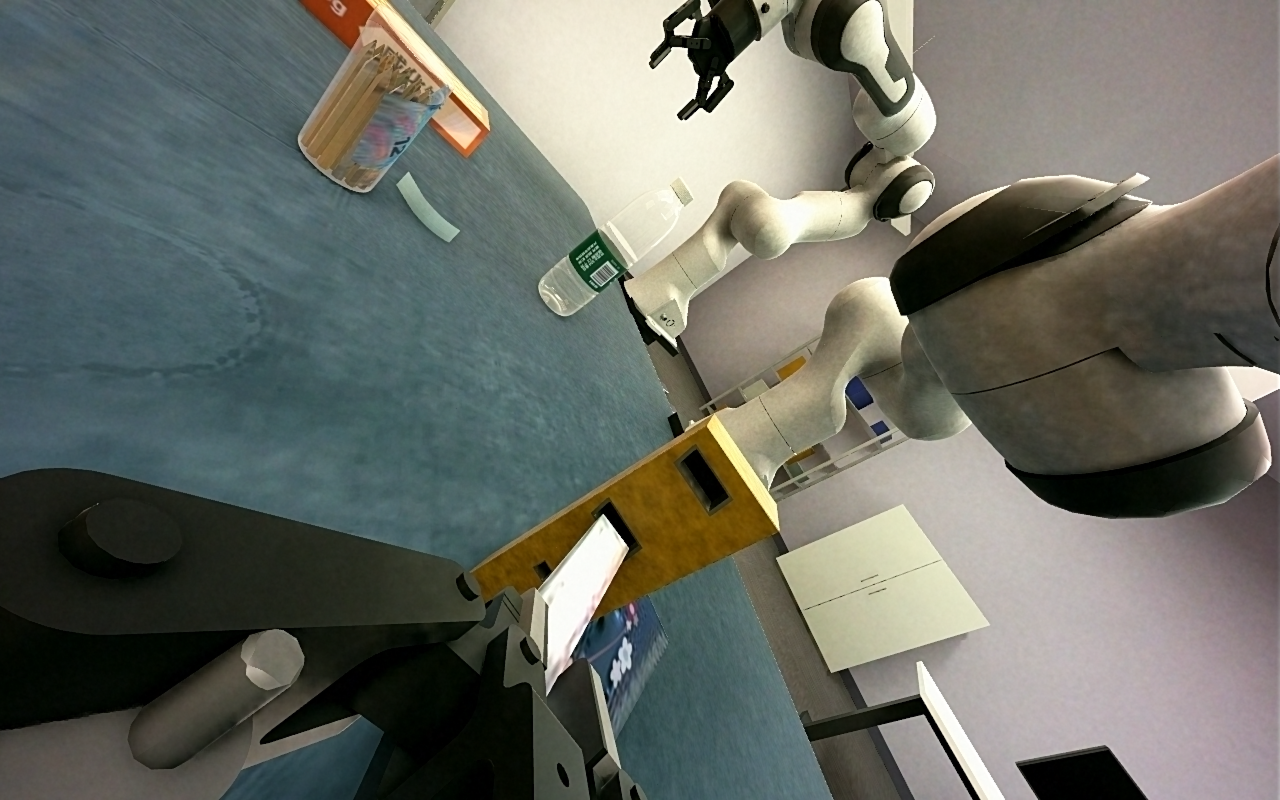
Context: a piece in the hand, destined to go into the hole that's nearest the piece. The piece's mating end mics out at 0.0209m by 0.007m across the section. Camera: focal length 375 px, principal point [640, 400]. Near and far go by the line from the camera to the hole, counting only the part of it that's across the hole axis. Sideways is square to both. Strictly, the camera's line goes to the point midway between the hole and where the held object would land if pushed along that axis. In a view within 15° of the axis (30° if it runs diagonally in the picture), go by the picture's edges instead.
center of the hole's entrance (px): [616, 529]
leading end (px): [611, 534]
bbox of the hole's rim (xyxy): [594, 501, 638, 557]
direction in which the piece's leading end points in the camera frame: [0.33, -0.26, 0.91]
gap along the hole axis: 5 mm
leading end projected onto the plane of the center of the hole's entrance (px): [615, 529]
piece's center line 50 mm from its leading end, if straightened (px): [554, 608]

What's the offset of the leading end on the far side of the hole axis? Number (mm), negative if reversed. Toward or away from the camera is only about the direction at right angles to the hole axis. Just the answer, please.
0

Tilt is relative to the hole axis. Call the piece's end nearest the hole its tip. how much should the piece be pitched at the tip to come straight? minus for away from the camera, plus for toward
-7°

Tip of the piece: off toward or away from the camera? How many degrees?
Toward, 7°
